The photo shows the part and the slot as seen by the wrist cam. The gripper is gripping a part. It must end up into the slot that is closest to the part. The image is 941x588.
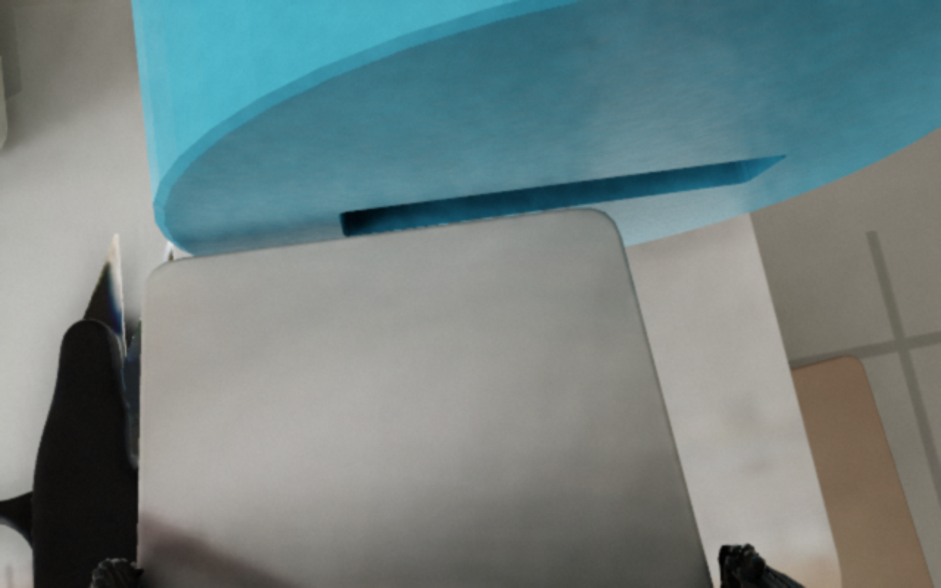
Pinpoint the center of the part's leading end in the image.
(387, 249)
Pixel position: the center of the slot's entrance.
(562, 196)
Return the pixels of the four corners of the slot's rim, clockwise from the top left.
(337, 212), (790, 154), (746, 182), (344, 237)
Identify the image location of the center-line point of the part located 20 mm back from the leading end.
(402, 370)
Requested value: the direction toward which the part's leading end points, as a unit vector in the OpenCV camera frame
[-0.15, -0.91, 0.38]
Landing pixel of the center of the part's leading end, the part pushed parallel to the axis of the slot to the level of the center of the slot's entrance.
(383, 222)
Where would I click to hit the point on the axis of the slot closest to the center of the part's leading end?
(567, 222)
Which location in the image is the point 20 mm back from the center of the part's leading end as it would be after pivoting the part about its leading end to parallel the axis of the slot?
(406, 375)
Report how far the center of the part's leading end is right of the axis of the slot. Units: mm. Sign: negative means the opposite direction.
-28.9
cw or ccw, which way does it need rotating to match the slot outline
cw
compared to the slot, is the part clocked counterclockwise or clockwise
counterclockwise
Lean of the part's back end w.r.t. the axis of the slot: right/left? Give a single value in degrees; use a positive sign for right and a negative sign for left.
0
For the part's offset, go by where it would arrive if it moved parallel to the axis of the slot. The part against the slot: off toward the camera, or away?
toward the camera
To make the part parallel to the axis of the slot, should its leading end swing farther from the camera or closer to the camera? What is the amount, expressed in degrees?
14 degrees closer
